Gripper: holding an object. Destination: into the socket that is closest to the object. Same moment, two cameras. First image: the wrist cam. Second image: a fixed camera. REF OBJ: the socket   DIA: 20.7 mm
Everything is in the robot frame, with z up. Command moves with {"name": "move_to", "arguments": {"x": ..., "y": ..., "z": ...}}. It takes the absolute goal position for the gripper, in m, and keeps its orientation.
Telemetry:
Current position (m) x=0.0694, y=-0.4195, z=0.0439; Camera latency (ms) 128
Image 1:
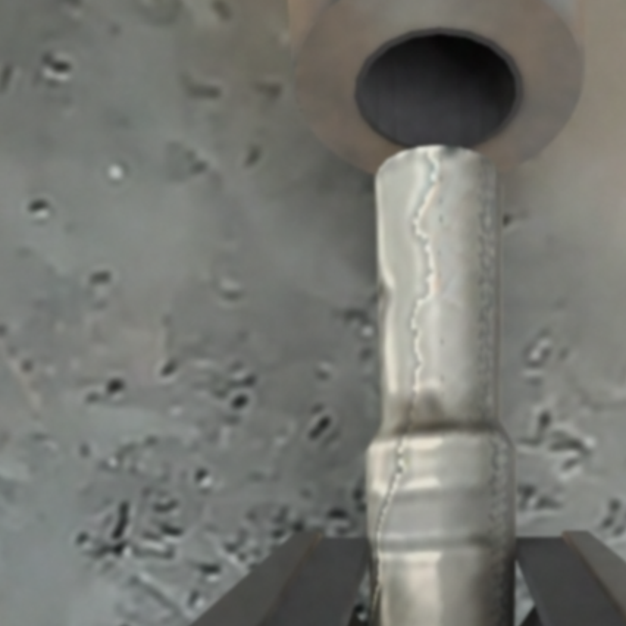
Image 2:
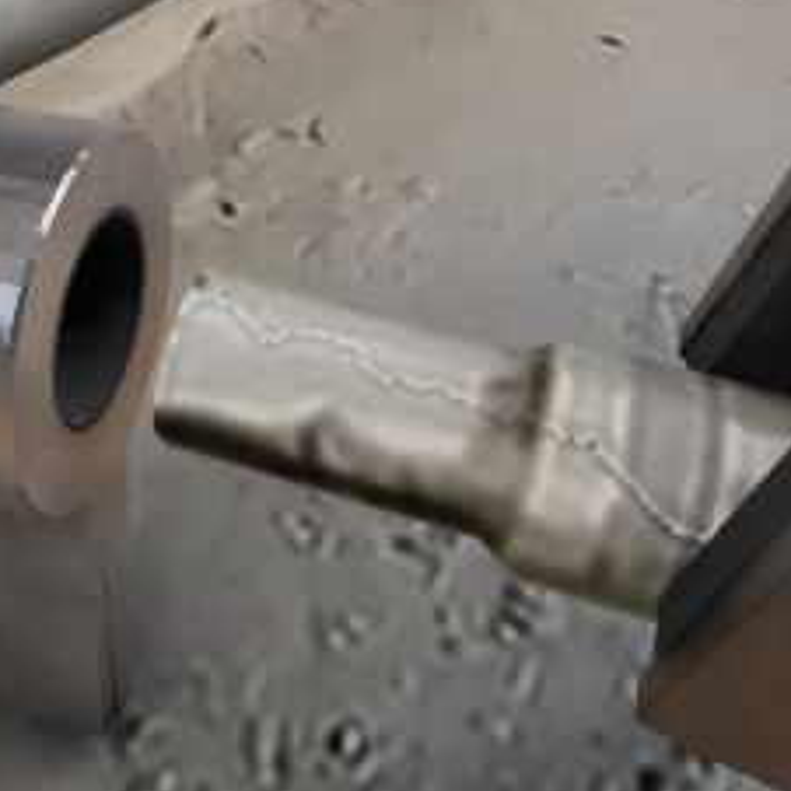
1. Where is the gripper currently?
x=0.0694, y=-0.4195, z=0.0439

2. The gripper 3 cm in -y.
{"name": "move_to", "arguments": {"x": 0.0694, "y": -0.4495, "z": 0.0439}}
